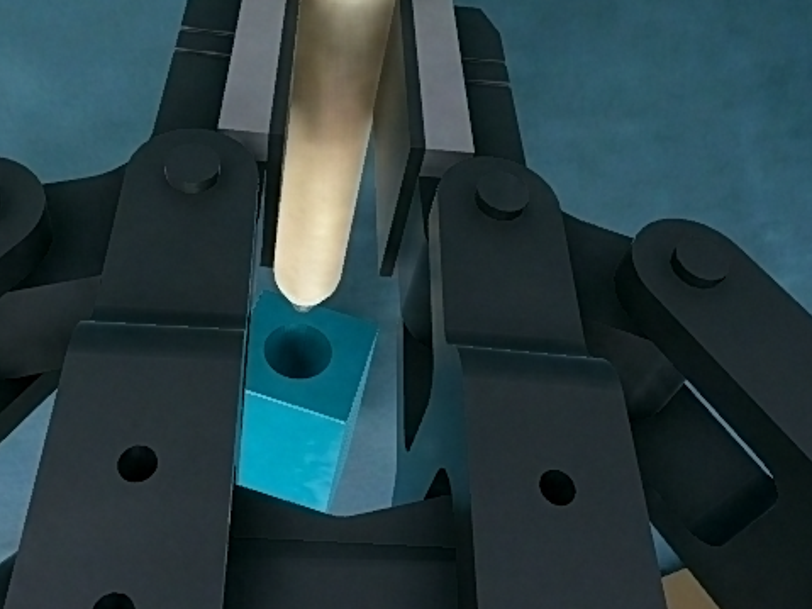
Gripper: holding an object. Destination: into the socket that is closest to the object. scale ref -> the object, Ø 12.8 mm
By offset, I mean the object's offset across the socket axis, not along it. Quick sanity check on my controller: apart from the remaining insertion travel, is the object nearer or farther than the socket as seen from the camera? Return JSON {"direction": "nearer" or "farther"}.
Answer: {"direction": "farther"}
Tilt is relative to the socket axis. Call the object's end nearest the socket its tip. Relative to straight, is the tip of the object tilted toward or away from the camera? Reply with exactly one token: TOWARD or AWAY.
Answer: AWAY
